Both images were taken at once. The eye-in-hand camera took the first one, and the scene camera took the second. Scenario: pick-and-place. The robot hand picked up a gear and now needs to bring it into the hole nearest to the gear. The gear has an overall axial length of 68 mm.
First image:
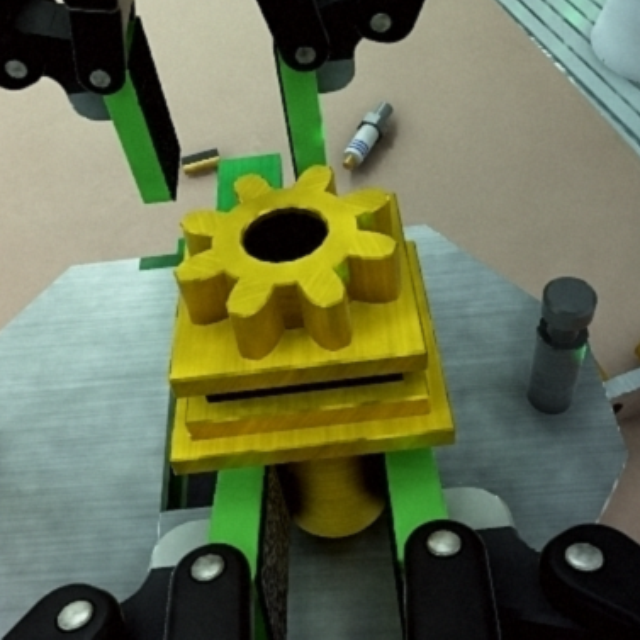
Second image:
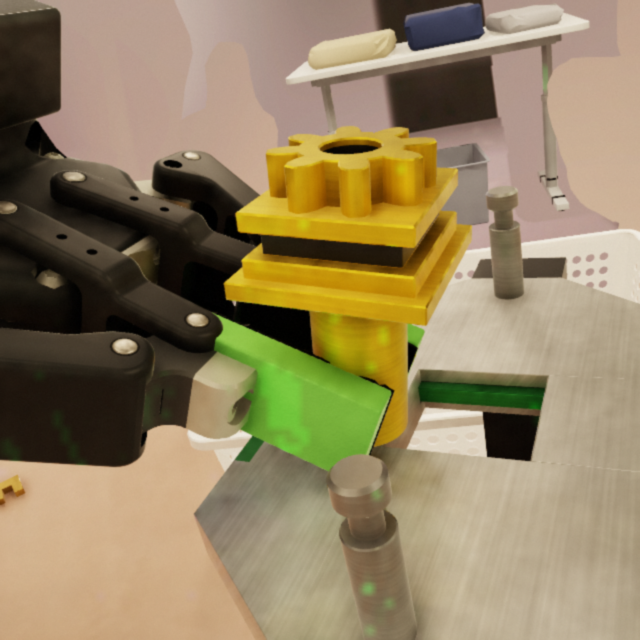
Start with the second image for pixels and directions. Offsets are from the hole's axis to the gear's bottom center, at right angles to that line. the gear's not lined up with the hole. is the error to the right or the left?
to the left
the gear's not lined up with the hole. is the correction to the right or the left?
to the right
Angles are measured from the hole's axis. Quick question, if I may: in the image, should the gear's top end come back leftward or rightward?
It should come back 7° leftward.
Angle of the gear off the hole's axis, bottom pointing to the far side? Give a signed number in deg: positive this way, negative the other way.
2
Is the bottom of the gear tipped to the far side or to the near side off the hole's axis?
Far side
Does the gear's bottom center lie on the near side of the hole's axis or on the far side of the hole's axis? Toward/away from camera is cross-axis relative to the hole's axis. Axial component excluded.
Near side
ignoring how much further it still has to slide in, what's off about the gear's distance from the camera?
it's too close
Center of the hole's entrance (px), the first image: (244, 426)
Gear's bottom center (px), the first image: (335, 486)
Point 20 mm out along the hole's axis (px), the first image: (227, 380)
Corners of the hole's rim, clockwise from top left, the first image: (172, 367), (319, 351), (328, 494), (160, 511)
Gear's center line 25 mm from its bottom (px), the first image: (320, 411)
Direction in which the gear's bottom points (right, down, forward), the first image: [0.13, 0.76, 0.64]
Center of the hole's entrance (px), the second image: (468, 409)
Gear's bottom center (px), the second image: (363, 419)
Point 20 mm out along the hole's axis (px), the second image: (460, 343)
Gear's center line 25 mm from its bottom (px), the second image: (359, 332)
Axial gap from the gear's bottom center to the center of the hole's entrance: 9 mm
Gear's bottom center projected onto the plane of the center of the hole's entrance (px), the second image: (369, 449)
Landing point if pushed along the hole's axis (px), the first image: (339, 505)
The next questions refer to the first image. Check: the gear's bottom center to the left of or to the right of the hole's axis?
Right
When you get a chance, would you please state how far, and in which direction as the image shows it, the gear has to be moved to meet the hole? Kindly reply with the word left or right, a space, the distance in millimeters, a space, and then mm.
left 15 mm
